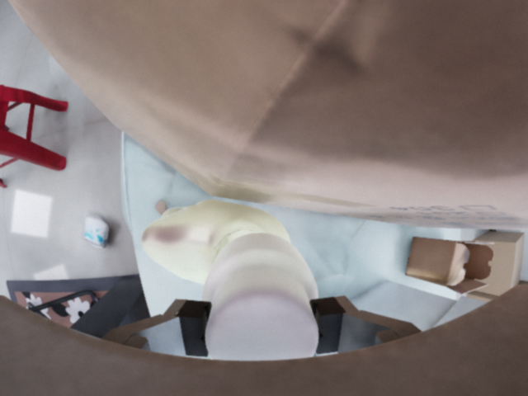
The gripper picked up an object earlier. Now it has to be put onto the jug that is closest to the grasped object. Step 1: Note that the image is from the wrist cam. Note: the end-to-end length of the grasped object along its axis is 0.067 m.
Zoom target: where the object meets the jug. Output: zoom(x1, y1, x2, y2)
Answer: zoom(170, 166, 400, 396)
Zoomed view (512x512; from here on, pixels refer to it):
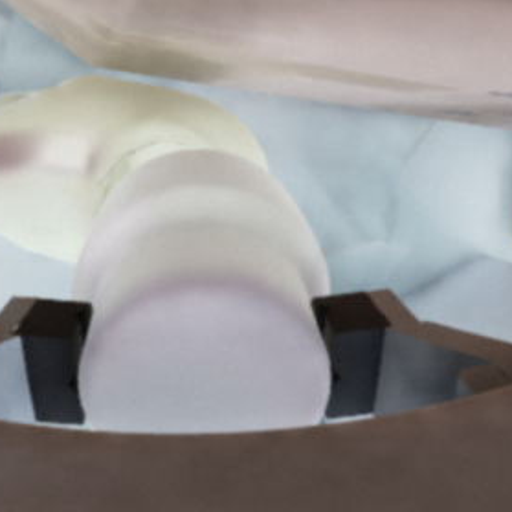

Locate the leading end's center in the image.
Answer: (198, 251)

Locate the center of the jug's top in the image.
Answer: (168, 215)

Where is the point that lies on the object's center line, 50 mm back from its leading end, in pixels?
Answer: (203, 345)

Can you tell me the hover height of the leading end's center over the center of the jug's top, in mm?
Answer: 40 mm

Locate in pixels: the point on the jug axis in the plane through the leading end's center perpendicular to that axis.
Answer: (196, 248)

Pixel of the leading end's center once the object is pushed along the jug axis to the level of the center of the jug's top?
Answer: (170, 217)

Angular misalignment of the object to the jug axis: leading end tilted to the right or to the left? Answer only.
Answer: right

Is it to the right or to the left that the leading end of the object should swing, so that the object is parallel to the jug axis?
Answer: left

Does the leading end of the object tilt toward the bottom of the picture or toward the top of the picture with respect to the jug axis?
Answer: up

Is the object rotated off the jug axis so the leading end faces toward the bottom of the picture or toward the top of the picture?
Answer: up

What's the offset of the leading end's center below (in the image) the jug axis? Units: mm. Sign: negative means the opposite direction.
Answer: 1

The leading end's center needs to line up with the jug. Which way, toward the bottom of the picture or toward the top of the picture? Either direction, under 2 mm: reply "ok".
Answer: ok
